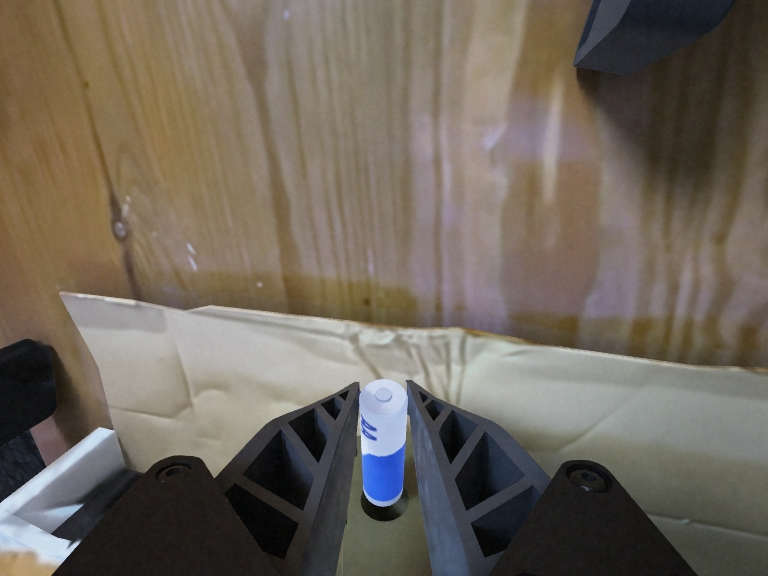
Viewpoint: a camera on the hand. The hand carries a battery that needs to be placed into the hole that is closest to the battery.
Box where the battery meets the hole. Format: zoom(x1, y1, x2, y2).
zoom(210, 356, 430, 576)
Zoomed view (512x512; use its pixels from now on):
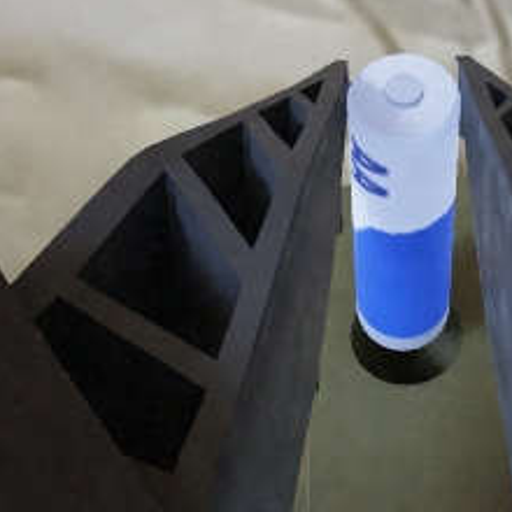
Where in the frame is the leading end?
(403, 306)
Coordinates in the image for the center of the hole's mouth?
(406, 333)
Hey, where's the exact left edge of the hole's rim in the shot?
(350, 334)
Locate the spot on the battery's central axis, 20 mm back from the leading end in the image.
(403, 230)
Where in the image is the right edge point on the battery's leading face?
(449, 305)
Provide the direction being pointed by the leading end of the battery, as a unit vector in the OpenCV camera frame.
[0.00, 0.84, 0.55]
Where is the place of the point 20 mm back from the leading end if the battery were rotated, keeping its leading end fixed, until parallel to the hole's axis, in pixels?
(400, 205)
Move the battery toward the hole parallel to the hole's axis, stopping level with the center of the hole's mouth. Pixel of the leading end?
(403, 332)
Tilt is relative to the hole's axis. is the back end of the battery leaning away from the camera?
no
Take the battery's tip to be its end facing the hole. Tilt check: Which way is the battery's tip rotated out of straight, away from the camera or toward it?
The tip is rotated 13° away from the camera.
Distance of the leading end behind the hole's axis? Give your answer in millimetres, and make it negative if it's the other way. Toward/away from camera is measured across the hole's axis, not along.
0
